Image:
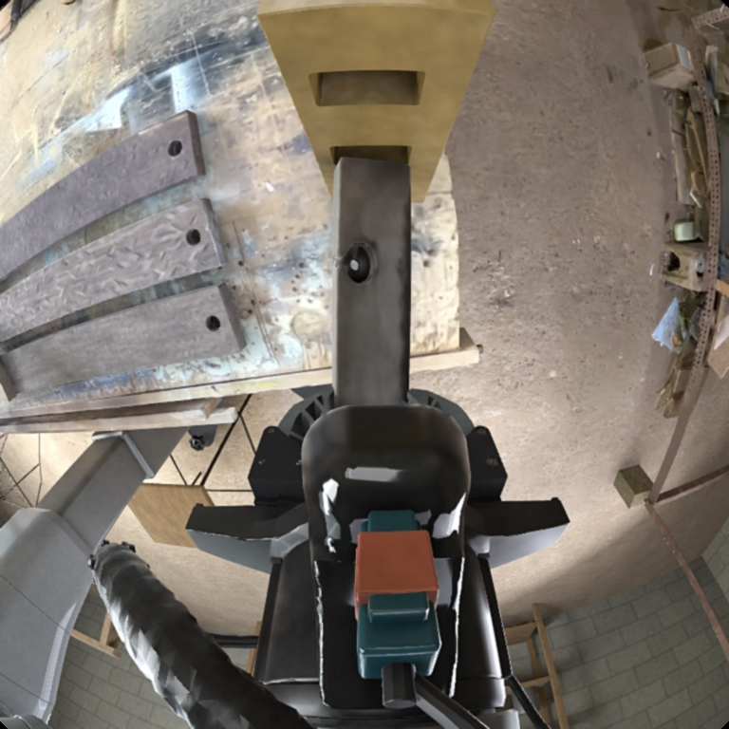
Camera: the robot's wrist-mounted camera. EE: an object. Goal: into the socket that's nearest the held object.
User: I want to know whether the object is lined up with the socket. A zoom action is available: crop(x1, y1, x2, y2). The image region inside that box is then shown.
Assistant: crop(150, 80, 480, 410)
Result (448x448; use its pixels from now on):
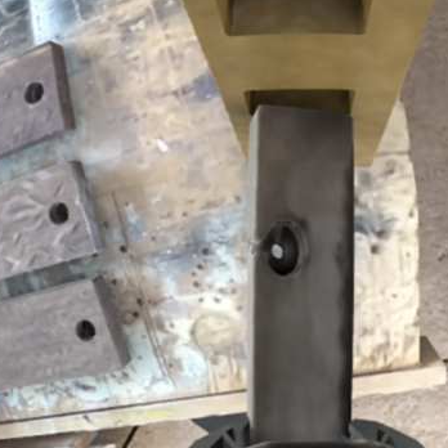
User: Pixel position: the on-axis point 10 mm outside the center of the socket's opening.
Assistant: [299, 123]
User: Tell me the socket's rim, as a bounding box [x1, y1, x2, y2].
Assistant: [242, 89, 355, 116]
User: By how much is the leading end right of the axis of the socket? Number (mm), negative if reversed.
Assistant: -0.1
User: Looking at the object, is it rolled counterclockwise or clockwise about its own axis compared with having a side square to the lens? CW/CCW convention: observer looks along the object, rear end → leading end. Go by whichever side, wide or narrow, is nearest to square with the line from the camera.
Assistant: Clockwise
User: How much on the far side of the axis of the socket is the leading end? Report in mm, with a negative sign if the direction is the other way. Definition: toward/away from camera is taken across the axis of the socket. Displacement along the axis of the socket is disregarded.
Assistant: 9.7
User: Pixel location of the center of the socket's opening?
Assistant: [299, 102]
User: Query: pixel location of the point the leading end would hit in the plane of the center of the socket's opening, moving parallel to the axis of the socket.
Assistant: [299, 112]
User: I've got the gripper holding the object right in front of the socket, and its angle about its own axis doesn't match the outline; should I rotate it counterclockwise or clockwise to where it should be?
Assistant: Rotate it 15° counterclockwise.
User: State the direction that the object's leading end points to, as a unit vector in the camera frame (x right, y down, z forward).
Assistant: [0.00, -0.98, -0.18]
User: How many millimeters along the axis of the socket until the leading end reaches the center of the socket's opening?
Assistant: 1.3 mm
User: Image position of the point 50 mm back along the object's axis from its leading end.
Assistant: [299, 225]
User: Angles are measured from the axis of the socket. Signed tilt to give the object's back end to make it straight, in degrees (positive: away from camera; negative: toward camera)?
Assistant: -4°
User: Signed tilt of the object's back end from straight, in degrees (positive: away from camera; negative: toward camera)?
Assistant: +4°
